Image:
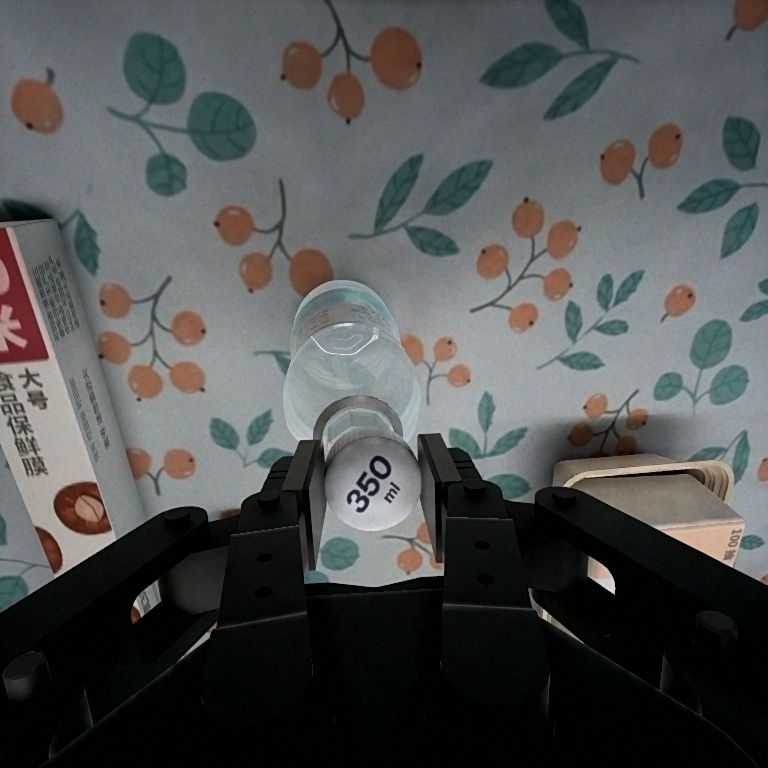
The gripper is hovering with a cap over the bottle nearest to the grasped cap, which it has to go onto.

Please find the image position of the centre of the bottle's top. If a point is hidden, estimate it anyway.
(361, 457)
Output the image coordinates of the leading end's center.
(370, 470)
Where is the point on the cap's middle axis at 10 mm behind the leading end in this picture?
(372, 480)
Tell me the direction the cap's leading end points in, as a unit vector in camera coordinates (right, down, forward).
[-0.10, -0.13, 0.99]
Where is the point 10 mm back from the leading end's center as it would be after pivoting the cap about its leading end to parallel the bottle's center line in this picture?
(373, 488)
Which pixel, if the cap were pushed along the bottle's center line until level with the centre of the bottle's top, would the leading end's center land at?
(368, 460)
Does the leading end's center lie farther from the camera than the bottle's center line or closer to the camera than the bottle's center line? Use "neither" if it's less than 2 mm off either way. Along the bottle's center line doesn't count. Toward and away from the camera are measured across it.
neither
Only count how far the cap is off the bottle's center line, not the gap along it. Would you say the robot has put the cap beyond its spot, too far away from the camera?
Yes
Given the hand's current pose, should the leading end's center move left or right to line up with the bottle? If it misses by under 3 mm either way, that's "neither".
neither
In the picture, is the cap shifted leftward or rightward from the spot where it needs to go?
It's shifted rightward.
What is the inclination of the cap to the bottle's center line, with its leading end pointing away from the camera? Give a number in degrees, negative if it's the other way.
15.0
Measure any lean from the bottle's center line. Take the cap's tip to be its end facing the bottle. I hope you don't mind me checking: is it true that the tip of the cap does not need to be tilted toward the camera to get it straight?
No
